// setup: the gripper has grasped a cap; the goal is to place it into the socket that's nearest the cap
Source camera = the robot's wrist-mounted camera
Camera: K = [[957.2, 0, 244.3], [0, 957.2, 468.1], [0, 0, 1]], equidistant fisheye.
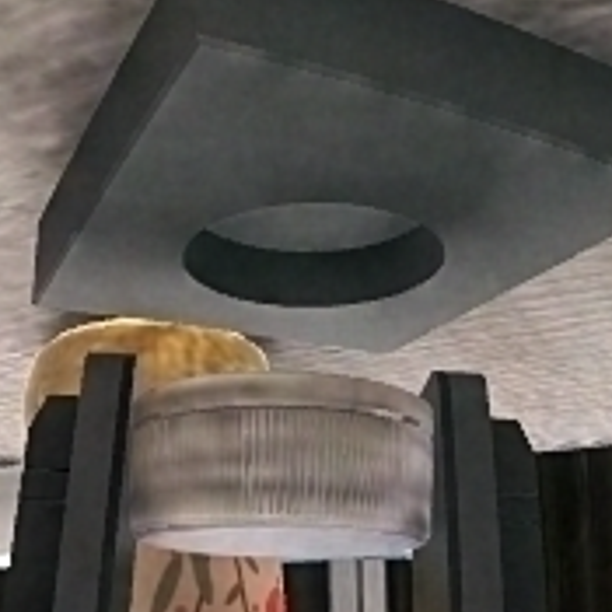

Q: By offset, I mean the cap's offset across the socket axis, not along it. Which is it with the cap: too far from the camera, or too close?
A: Too close to the camera, 14 mm.

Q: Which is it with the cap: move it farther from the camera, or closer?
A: Move it farther from the camera, 14 mm.

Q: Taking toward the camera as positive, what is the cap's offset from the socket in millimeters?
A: 14 mm

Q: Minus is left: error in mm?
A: -5 mm

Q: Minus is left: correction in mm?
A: 5 mm
